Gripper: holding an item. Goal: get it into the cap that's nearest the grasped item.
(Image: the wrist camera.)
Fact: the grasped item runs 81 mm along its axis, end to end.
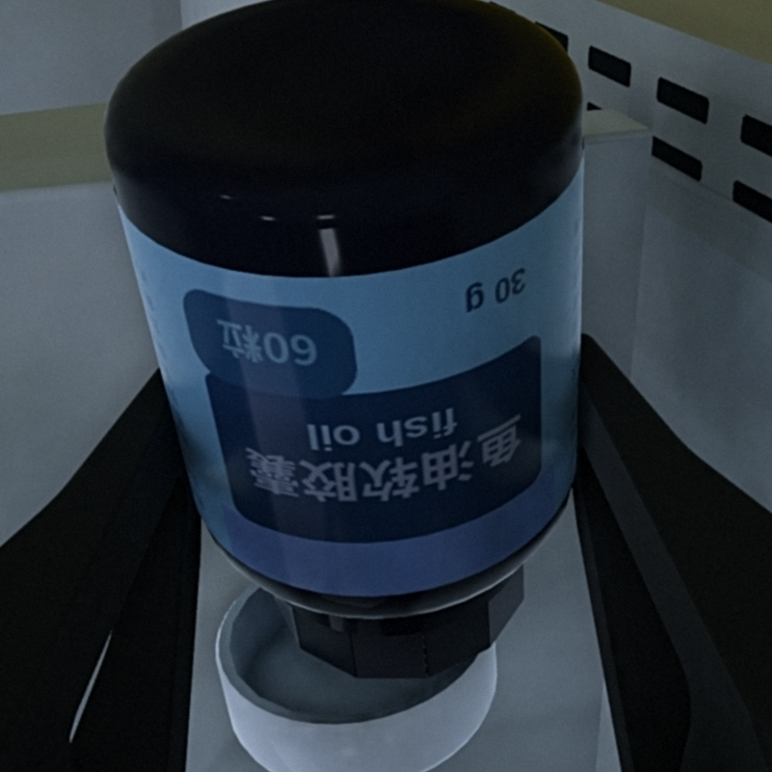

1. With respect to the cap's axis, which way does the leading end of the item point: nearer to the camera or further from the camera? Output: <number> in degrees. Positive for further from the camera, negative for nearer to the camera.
11
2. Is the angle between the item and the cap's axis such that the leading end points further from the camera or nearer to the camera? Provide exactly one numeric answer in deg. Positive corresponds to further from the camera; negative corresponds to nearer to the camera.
11
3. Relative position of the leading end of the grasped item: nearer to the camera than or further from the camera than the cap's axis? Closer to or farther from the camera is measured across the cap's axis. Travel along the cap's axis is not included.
Nearer
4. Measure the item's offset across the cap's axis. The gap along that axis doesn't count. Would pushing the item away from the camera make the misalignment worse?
No
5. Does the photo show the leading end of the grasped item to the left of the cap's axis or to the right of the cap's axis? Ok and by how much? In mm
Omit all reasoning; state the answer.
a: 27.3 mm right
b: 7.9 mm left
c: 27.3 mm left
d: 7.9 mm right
d
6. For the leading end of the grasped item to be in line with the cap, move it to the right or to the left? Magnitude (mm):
Left, 7.9 mm
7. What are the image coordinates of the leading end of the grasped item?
[401, 575]
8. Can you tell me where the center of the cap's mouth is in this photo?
[354, 622]
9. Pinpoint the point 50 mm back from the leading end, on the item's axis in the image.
[369, 303]
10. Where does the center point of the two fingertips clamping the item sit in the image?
[379, 380]
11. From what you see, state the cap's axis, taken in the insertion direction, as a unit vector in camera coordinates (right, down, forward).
[0.08, 0.89, 0.45]
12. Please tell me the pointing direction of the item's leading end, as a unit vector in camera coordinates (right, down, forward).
[0.05, 0.79, 0.61]
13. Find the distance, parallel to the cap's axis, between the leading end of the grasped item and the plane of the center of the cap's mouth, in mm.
10.7 mm
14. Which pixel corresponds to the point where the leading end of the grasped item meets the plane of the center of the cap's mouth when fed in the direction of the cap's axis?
[408, 631]
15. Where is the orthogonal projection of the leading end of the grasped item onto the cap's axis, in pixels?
[346, 567]
